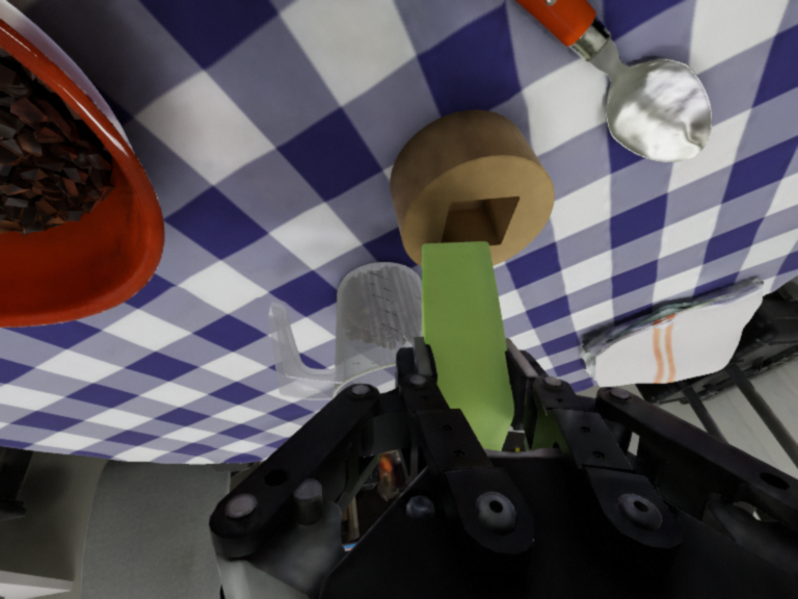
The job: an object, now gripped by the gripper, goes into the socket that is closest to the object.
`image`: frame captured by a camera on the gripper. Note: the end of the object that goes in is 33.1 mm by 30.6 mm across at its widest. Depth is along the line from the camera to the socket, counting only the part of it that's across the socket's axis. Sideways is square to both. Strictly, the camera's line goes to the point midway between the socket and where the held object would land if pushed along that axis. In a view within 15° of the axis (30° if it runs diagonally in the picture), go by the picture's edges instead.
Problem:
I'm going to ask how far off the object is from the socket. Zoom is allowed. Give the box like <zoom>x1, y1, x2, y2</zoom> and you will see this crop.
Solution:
<zoom>260, 160, 600, 500</zoom>
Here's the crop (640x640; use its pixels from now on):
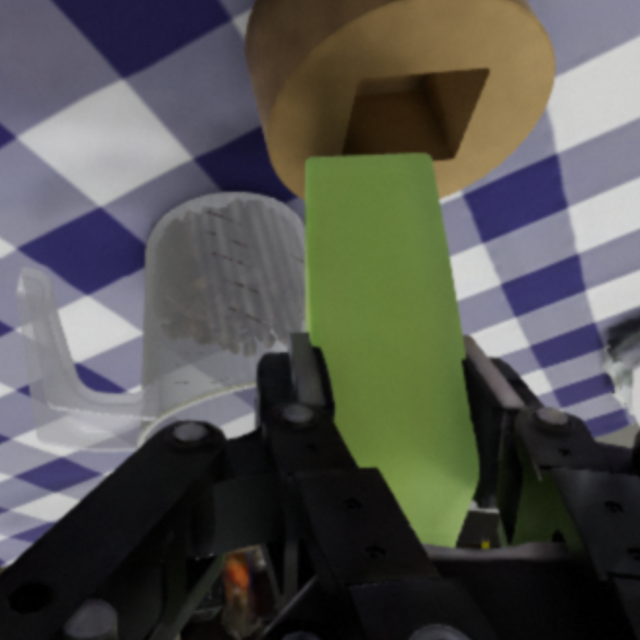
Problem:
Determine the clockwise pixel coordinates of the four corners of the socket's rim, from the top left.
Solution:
(356, 78), (490, 67), (456, 159), (338, 170)
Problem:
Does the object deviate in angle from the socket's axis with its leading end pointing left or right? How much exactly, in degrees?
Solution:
10 deg right
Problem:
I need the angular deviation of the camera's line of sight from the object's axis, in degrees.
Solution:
51
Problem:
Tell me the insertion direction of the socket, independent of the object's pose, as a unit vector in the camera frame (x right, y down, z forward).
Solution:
[-0.17, -0.80, 0.57]
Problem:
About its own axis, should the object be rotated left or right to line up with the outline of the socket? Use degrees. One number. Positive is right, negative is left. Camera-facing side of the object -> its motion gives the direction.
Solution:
6
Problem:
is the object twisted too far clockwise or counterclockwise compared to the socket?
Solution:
counterclockwise
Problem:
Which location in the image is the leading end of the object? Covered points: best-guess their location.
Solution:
(364, 187)
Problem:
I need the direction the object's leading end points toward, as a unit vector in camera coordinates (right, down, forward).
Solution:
[0.00, -0.83, 0.56]
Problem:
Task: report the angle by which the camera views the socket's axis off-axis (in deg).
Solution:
48
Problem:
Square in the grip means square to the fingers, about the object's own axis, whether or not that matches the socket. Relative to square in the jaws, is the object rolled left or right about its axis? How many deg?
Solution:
5 deg left
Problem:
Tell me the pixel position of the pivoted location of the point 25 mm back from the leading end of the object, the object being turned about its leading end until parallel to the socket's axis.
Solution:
(389, 261)
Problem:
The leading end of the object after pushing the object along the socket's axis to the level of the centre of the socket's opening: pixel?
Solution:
(347, 138)
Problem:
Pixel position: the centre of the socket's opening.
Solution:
(410, 121)
